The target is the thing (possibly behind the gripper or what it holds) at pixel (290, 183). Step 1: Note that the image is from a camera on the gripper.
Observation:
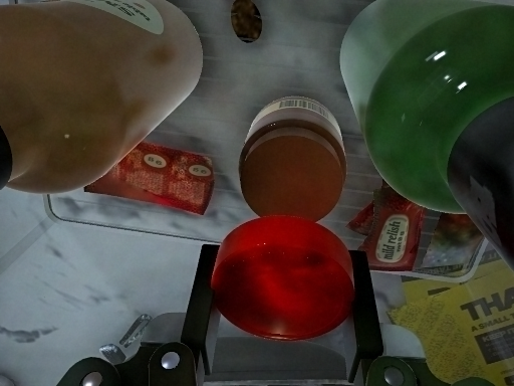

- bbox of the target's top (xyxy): [241, 135, 343, 227]
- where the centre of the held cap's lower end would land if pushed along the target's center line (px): (288, 215)
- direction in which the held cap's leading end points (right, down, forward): [0.11, -0.57, 0.81]
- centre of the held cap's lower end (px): (283, 267)
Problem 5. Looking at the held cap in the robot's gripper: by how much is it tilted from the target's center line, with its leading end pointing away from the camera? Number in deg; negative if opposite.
-7.6
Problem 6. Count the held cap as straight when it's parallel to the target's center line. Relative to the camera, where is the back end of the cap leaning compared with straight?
Away from the camera
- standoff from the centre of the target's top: 34.2 mm
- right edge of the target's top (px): (342, 188)
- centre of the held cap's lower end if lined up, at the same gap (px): (286, 231)
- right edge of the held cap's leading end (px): (351, 274)
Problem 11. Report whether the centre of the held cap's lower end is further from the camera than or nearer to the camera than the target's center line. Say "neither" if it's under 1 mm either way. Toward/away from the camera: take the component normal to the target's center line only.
further
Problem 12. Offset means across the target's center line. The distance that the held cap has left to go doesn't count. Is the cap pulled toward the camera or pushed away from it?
pushed
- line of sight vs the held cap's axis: 45.4 degrees
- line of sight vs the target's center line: 26.1 degrees
